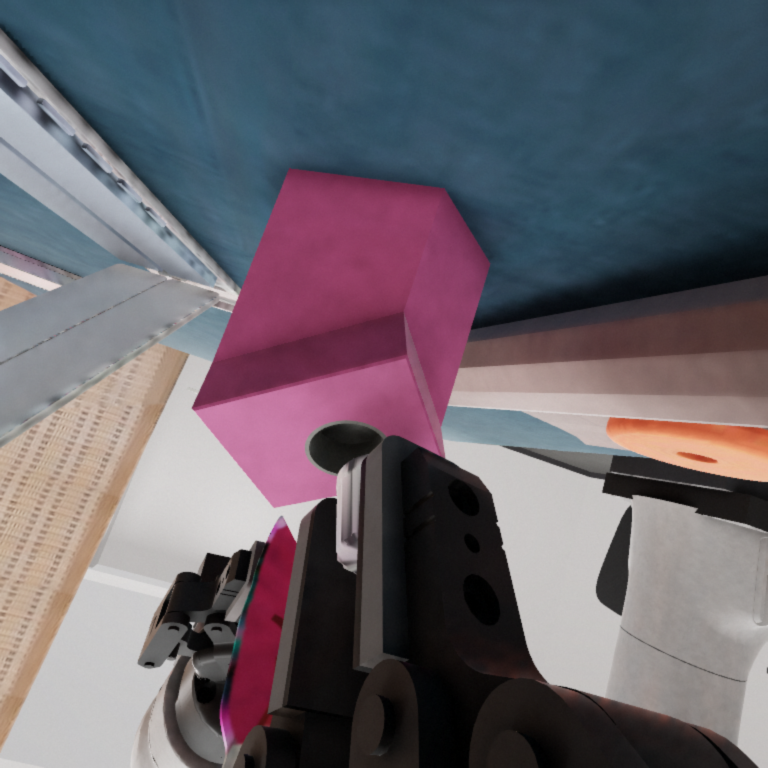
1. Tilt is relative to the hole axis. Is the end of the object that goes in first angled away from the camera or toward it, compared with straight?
away
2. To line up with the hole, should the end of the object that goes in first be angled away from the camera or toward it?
toward
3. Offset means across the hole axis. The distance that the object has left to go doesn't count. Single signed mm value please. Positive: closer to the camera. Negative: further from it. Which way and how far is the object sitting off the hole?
6.7
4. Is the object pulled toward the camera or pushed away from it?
pulled
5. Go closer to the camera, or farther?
Farther.
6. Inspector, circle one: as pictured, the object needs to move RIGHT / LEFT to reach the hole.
Left
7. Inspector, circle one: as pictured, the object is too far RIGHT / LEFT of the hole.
Right
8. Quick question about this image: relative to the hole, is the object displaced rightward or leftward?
It's displaced rightward.
